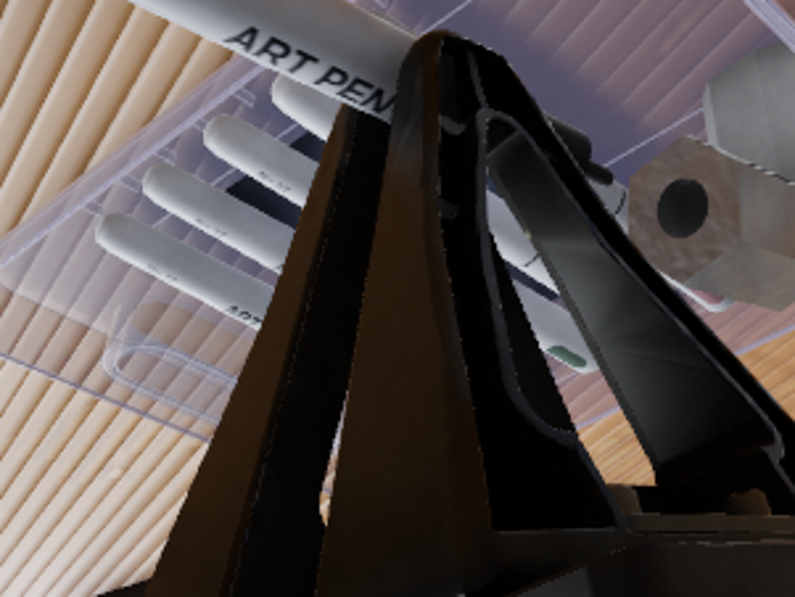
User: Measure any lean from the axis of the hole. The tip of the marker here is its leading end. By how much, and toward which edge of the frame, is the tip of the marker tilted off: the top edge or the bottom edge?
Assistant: 4° toward the bottom edge
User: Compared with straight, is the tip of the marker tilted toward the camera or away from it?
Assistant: The tip is tilted 9° toward the camera.
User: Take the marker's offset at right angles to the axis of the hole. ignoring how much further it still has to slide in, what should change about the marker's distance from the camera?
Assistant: make it farther
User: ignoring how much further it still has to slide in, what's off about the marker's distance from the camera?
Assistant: it's too close
